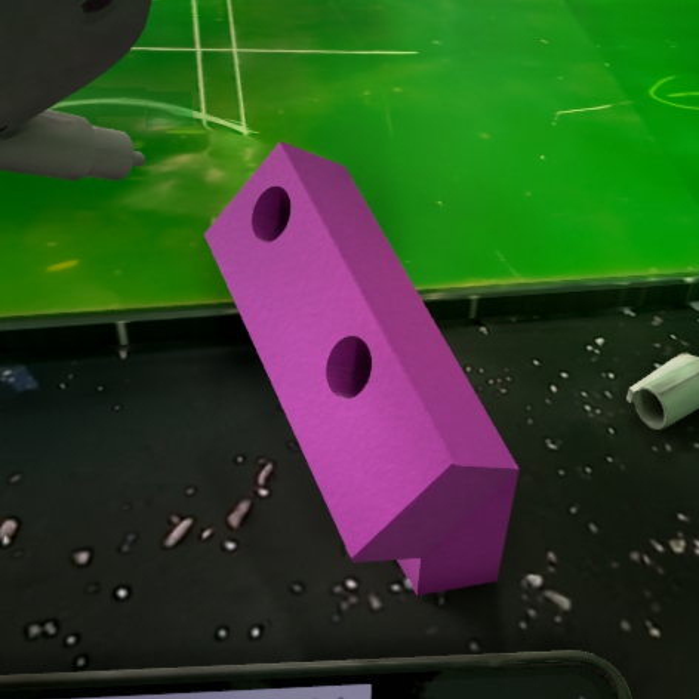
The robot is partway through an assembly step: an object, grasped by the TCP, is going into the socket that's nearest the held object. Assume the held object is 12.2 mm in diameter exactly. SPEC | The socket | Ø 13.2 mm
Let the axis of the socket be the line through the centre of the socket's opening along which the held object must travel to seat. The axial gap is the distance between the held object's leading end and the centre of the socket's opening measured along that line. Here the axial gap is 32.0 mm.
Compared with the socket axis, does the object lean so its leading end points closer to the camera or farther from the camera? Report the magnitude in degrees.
7° farther
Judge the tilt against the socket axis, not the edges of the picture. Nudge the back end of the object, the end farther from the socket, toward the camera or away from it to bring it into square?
Away from it
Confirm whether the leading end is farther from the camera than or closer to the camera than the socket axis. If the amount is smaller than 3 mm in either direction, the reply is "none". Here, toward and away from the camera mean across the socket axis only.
none
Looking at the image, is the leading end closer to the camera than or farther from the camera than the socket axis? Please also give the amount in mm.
1.9 mm farther
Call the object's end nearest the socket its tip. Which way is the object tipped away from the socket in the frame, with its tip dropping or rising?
rising
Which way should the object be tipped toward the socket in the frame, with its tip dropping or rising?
dropping
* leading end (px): (144, 160)
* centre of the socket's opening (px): (271, 214)
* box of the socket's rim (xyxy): [251, 186, 290, 242]
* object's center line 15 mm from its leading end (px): (76, 148)
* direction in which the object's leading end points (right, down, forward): [0.47, -0.01, 0.88]
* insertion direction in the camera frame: [0.54, 0.15, 0.83]
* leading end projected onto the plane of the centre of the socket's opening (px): (269, 201)
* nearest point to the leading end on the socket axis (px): (145, 174)
